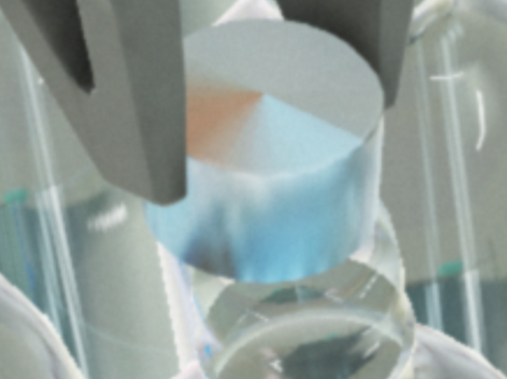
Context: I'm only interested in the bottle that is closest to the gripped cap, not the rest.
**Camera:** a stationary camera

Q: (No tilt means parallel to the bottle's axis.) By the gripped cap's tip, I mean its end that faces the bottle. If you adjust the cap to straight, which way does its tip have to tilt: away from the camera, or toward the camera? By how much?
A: Away from the camera, 2 degrees
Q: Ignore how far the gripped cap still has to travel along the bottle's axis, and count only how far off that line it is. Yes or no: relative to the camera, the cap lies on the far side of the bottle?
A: Yes
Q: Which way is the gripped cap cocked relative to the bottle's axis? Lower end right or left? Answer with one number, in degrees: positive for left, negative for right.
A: 9
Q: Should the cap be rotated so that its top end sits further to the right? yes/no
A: no
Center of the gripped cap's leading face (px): [259, 201]
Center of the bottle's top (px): [290, 241]
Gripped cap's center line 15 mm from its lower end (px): [263, 106]
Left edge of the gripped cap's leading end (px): [141, 207]
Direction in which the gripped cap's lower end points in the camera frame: [-0.02, 0.73, 0.69]
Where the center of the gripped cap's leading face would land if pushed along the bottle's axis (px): [263, 224]
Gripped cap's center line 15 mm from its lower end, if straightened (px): [244, 111]
